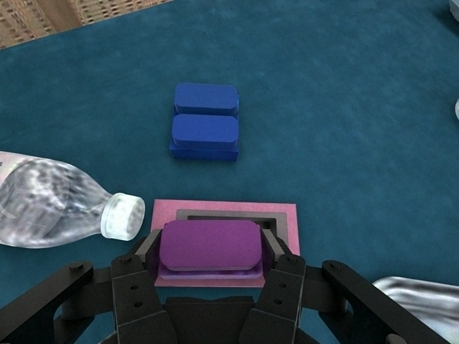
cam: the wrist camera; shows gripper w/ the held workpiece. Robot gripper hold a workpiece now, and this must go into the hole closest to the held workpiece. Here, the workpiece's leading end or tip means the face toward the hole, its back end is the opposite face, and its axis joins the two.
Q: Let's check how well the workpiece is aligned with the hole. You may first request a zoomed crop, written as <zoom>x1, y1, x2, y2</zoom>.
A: <zoom>90, 84, 350, 344</zoom>
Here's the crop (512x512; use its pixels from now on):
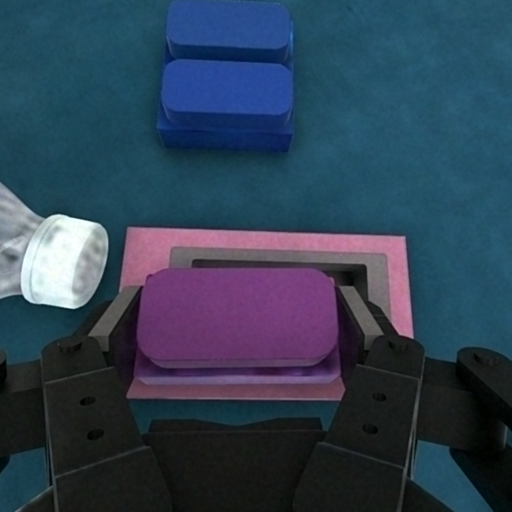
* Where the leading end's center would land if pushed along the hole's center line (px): x=240, y=336

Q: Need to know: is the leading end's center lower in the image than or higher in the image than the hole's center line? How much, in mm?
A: Lower, 9 mm

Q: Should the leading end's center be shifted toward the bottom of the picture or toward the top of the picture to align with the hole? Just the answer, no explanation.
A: Up
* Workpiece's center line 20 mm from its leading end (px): x=241, y=323
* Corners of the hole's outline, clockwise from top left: x=191, y=258, x=366, y=263, x=371, y=365, x=183, y=362
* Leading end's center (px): x=240, y=336
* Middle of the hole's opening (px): x=279, y=310

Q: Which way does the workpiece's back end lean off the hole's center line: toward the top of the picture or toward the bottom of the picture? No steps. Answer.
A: Up

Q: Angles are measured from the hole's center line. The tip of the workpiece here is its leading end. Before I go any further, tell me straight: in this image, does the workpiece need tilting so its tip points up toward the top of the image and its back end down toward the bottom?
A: Yes

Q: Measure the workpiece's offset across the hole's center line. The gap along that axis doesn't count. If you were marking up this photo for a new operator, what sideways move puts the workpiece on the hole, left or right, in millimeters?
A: Right, 14 mm
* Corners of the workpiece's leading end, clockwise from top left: x=157, y=292, x=324, y=294, x=330, y=384, x=145, y=384

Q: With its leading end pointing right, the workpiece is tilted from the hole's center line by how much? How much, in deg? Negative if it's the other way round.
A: 0.1
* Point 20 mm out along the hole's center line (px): x=285, y=308
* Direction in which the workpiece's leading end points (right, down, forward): [-0.07, 0.51, 0.86]
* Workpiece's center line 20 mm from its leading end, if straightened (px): x=241, y=337
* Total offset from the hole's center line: 17 mm
